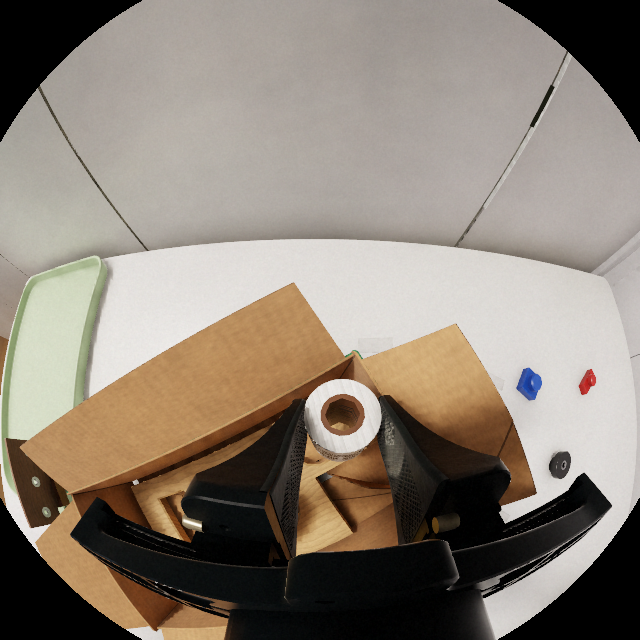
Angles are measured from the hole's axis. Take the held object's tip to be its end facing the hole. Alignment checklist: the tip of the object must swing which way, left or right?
left
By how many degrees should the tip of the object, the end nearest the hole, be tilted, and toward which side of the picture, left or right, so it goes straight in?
4° to the left
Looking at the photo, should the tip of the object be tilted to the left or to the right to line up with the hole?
To the left.
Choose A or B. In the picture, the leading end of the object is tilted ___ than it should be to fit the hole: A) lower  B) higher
A
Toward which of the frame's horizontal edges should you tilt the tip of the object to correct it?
Toward the top edge
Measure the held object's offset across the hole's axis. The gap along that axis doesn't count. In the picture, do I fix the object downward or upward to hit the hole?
Fix it downward in the picture.
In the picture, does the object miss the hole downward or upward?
It misses upward in the picture.
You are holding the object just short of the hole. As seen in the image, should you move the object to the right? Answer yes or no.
No
